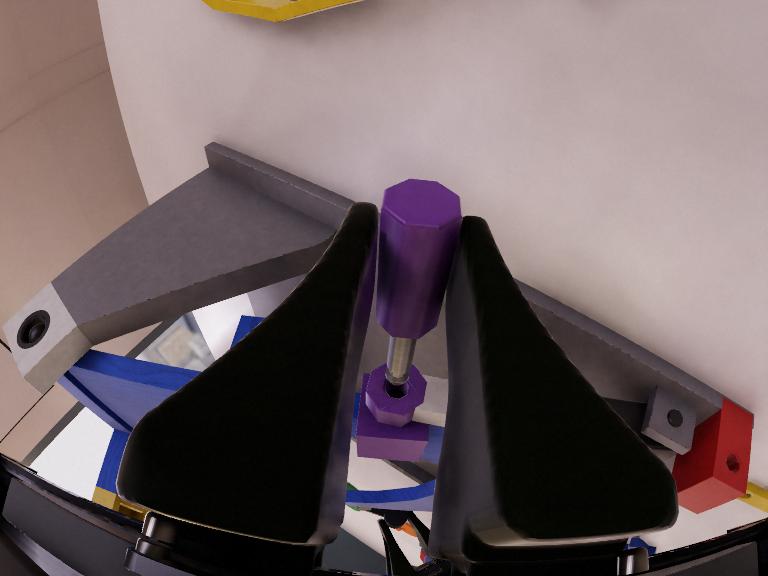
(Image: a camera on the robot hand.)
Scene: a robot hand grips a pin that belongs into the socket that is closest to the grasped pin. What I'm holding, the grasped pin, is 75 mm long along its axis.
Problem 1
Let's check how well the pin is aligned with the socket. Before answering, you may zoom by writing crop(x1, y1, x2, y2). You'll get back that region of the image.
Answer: crop(340, 330, 450, 440)
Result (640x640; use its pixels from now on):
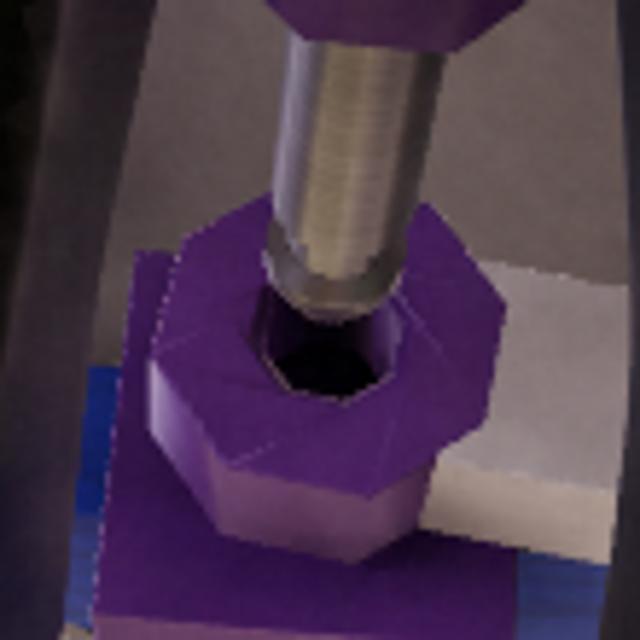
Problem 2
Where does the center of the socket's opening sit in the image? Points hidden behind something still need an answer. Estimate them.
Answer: (332, 332)
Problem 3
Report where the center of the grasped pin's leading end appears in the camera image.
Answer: (328, 293)
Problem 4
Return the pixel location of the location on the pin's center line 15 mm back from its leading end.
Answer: (348, 164)
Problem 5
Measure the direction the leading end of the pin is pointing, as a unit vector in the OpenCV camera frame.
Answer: [-0.04, 0.65, 0.76]
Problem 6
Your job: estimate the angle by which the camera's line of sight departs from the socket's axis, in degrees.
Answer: 28
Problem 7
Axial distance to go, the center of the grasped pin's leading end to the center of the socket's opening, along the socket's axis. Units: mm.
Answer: 11.8 mm
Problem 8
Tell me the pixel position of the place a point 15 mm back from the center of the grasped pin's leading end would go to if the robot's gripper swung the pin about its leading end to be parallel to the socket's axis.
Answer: (345, 160)
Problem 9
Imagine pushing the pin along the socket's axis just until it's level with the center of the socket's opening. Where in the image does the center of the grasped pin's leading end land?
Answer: (317, 381)
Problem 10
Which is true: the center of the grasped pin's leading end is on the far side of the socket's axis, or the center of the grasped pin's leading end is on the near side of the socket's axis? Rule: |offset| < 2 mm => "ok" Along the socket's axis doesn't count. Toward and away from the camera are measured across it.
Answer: near side
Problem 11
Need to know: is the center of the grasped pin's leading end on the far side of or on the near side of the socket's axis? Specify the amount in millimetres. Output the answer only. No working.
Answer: 3.6 mm to the near side
